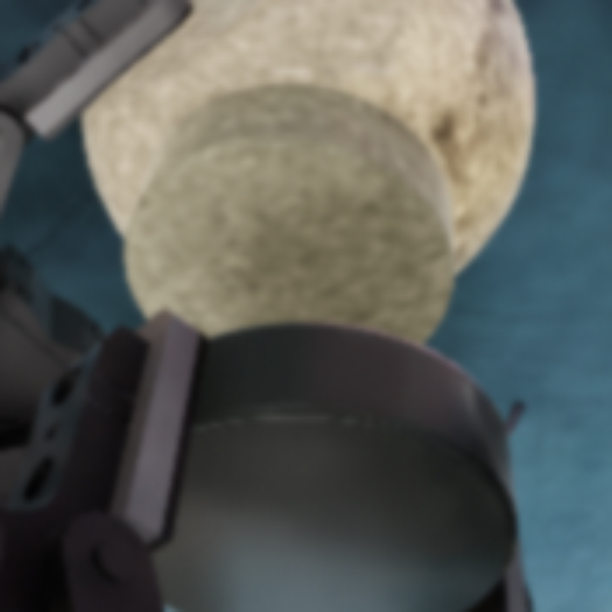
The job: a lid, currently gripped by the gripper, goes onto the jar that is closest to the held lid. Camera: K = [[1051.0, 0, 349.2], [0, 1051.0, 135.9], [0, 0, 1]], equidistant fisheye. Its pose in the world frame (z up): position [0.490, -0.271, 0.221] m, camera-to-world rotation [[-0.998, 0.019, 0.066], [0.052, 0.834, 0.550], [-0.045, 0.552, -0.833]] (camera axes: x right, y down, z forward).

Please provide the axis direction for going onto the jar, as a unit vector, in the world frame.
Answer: [0.00, 0.00, -1.00]
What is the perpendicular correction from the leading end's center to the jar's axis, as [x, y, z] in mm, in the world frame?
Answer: [5.1, -16.7, 0.0]
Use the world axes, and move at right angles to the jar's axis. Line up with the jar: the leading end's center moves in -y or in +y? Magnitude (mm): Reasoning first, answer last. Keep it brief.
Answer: Move right ≈ -7.7 mm, along [-0.99, 0.16, 0.00]
Move away from the camera ≈ -15.6 mm, along [0.16, 0.99, 0.00]
y: -7.7 × 0.16 + -15.6 × 0.99 = -16.7 mm
So: 16.7 mm -y
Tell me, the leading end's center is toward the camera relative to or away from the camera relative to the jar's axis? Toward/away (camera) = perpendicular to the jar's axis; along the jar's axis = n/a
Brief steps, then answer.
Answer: Leading end at [315, 459], jar at [286, 278]
Gap along the axis ≈ 24.4 mm
Pushed straight on, it lands at [324, 350]
Its miss has a component of 67.1 px away from the camera
Scale that way ≈ 4.29 px/mm
Offset = 67.1 / 4.29 = 15.6 mm
So: Away
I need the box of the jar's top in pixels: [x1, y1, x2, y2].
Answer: [124, 139, 455, 392]
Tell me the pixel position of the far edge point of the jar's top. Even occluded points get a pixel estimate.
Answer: [276, 391]
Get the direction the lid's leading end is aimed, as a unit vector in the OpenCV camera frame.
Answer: [0.03, -0.53, 0.85]
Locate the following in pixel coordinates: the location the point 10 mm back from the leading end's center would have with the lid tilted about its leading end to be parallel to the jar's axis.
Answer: [310, 510]
